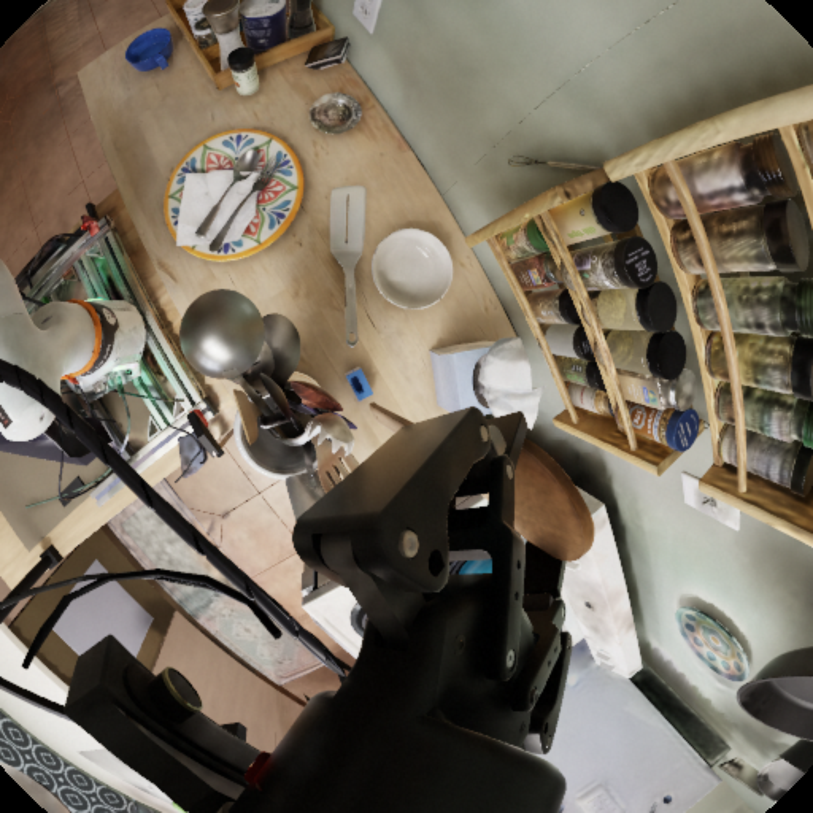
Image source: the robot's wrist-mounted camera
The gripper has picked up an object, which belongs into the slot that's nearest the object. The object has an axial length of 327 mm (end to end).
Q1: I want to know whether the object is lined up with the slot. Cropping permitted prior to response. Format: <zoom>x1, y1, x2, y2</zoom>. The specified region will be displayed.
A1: <zoom>270, 350, 430, 510</zoom>
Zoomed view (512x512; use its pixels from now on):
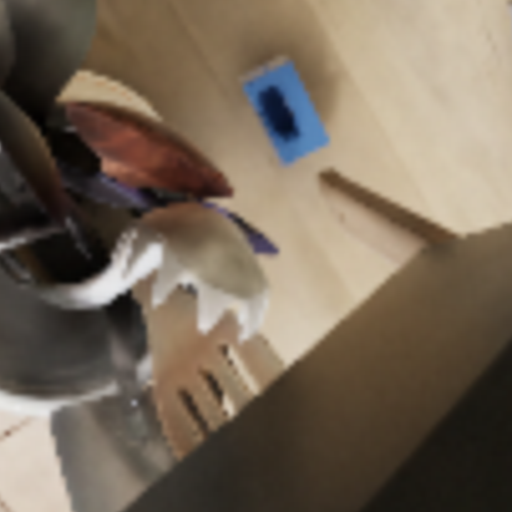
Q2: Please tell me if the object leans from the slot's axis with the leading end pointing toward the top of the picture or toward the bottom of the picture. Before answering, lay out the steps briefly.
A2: Leading end at [335, 200]
50 mm back along its center line: [373, 221]
If it were straight, that would be at [357, 233]
The difference has a component of 10.9 px toward the top of the picture
At about 3.02 px/mm, that's 10.9 / 3.02 = 3.6 mm
Its rear end leans asin(3.6 / 50) = 4° that way, so its leading end points toward the bottom of the picture
Final answer: Down
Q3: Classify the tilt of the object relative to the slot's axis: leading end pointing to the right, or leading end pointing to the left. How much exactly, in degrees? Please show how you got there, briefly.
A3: Leading end at [335, 200]
50 mm back along its center line: [373, 221]
If it were straight, that would be at [357, 233]
The difference has a component of 16.1 px to the right
At about 3.07 px/mm, that's 16.1 / 3.07 = 5.2 mm
Its rear end leans asin(5.2 / 50) = 6° that way, so its leading end points to the left
Final answer: Left, 6 deg
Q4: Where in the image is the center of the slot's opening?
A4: [279, 114]
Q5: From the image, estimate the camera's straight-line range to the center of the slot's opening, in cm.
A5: 65.2 cm
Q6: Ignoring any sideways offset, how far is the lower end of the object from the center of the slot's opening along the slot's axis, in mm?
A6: Can't tell exactly from nearly end-on: about 188 to 254 mm. A look from the side would help.
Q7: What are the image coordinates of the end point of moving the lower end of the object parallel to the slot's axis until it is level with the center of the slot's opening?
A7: [278, 111]
